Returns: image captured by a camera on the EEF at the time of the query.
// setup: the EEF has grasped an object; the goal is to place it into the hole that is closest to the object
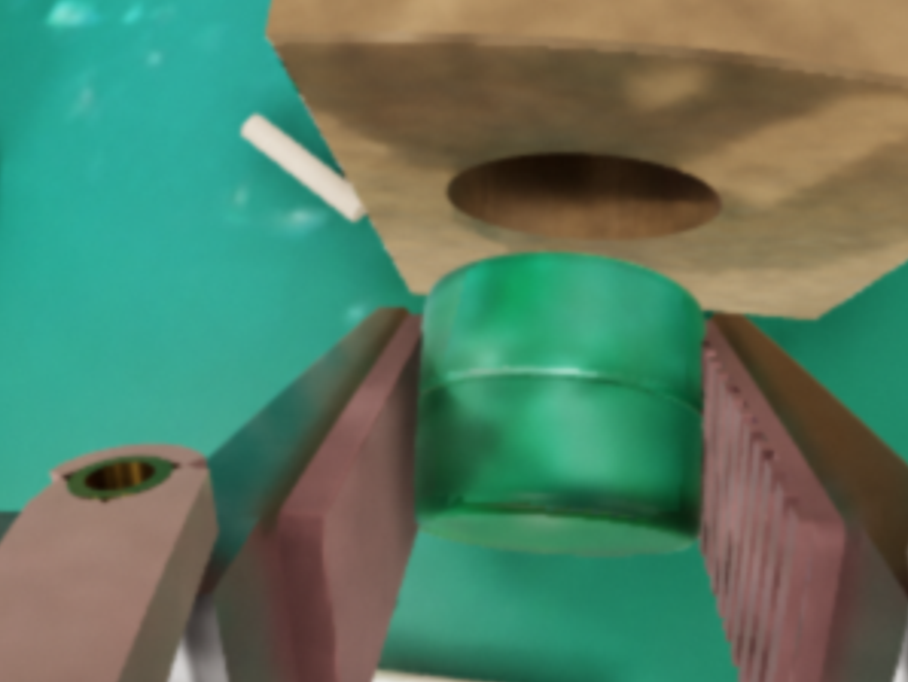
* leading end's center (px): (565, 306)
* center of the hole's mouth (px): (584, 202)
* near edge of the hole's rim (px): (587, 152)
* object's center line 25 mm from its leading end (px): (550, 523)
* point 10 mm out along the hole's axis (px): (580, 280)
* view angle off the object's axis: 68°
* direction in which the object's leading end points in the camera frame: [0.07, -0.98, 0.19]
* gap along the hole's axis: 0.0145 m
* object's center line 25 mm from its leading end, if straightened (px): (554, 526)
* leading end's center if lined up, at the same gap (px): (578, 316)
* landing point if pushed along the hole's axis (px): (572, 186)
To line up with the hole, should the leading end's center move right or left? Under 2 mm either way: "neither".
neither
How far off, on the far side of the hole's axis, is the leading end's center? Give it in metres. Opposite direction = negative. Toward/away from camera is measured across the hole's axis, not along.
-0.0056
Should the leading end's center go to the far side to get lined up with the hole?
yes
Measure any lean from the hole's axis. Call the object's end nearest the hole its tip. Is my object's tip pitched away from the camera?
Yes.
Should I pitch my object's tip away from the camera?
No.
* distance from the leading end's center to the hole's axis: 0.0058 m
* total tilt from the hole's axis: 10°
